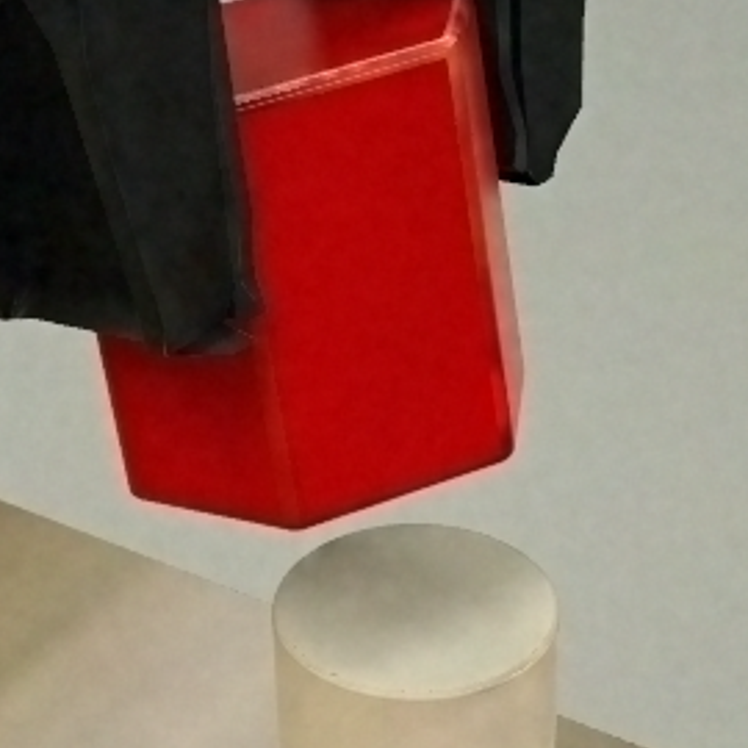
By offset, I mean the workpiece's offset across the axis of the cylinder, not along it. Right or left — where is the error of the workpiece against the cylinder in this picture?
Left
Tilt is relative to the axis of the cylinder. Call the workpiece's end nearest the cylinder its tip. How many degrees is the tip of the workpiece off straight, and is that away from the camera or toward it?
11°, toward the camera
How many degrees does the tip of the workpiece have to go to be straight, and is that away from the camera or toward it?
11°, away from the camera
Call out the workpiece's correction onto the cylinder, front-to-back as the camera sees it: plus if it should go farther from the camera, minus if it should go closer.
-6.3 mm
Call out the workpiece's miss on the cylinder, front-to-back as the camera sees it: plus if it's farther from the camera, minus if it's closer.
+6.3 mm
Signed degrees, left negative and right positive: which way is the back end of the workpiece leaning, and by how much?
-8°
